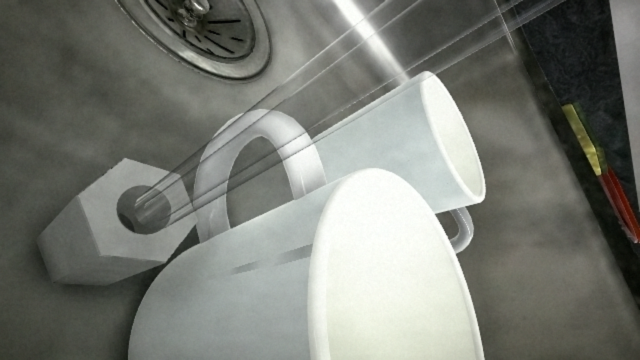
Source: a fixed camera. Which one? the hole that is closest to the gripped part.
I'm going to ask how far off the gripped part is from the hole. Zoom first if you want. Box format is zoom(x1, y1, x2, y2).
zoom(90, 120, 240, 270)
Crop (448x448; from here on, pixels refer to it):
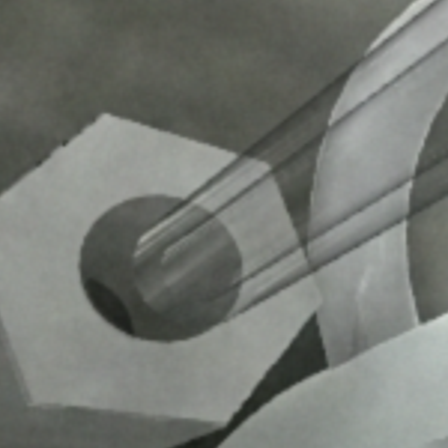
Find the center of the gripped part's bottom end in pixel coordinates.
[198, 268]
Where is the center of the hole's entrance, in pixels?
[165, 267]
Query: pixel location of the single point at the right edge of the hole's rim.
[240, 288]
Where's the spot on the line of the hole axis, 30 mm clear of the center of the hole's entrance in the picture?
[352, 142]
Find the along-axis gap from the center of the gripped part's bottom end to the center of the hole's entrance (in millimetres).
2.0 mm
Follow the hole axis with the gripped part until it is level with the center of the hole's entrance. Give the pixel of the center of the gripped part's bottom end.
[188, 274]
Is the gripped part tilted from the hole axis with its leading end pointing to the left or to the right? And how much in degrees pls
right, 1°
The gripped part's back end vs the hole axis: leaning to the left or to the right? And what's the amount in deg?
left, 1°
